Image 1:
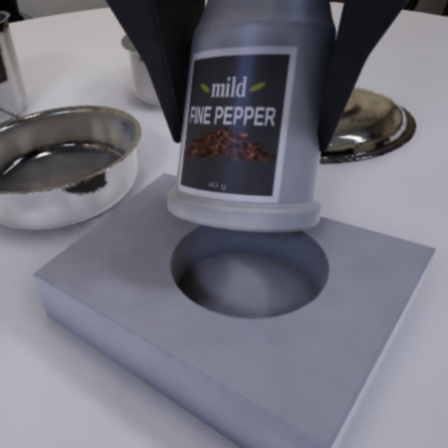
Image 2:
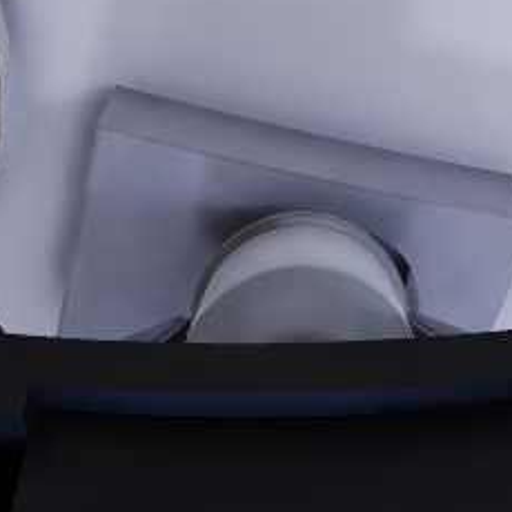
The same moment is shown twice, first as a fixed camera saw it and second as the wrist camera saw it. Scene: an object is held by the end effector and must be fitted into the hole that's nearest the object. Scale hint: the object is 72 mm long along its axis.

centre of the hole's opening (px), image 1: (245, 260)
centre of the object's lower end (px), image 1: (239, 214)
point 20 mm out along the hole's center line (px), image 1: (248, 209)
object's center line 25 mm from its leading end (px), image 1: (250, 133)
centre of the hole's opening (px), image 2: (317, 312)
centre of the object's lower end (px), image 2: (299, 318)
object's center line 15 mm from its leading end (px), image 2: (300, 334)
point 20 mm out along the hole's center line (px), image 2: (320, 367)
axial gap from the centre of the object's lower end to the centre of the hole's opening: 12 mm
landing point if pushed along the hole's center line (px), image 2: (298, 286)
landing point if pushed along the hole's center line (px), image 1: (237, 244)
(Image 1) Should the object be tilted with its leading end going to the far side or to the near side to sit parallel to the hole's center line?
far side
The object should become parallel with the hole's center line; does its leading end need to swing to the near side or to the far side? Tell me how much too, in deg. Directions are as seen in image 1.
24° to the far side
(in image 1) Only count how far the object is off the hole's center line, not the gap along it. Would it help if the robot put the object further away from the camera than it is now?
No
